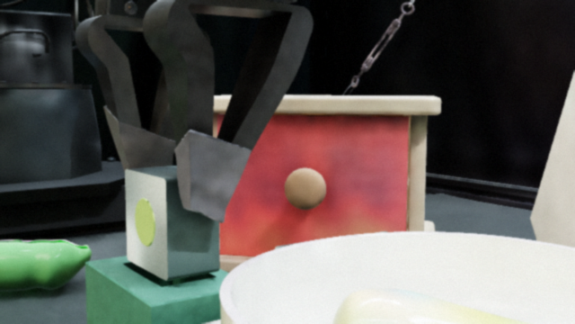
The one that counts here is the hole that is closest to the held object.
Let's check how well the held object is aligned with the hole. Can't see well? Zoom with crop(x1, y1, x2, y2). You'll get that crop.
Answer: crop(50, 114, 260, 324)
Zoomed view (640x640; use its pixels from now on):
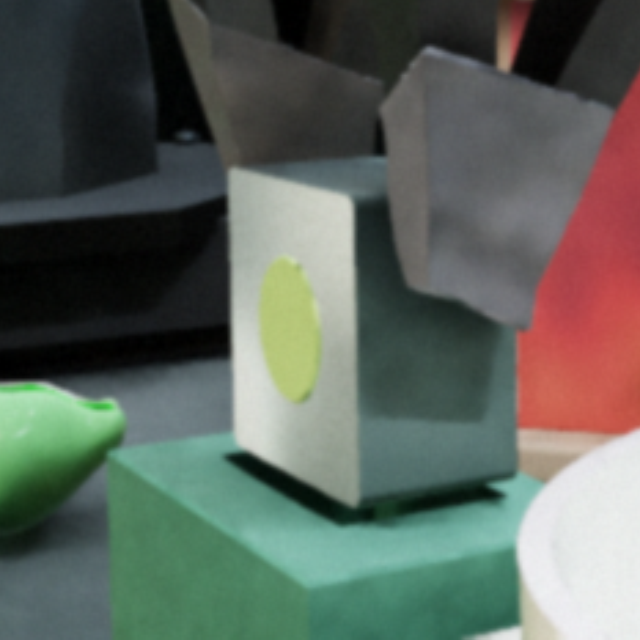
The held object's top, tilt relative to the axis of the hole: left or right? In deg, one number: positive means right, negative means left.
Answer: 0
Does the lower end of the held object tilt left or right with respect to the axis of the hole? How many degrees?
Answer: 0 degrees
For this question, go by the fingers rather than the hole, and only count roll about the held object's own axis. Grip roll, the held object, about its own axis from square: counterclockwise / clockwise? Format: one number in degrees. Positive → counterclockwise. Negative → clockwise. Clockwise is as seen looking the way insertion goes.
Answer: 2
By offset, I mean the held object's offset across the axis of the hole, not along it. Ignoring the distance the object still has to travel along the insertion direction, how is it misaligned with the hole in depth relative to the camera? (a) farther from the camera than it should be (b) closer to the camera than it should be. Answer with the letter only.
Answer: b
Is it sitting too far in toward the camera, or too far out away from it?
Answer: Too far in toward the camera
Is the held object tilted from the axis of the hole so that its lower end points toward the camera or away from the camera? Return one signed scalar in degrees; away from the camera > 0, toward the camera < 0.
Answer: 0
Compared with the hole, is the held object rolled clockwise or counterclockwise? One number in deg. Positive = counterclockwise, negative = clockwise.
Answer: 1
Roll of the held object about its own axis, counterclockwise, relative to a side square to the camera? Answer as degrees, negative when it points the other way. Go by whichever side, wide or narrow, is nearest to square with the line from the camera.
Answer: 26
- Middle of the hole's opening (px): [358, 475]
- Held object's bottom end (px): [371, 462]
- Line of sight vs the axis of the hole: 75 degrees
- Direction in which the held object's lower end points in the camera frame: [0.00, 0.99, 0.11]
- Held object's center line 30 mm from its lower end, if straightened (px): [368, 231]
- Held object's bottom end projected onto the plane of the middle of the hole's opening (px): [372, 483]
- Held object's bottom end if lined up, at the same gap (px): [358, 454]
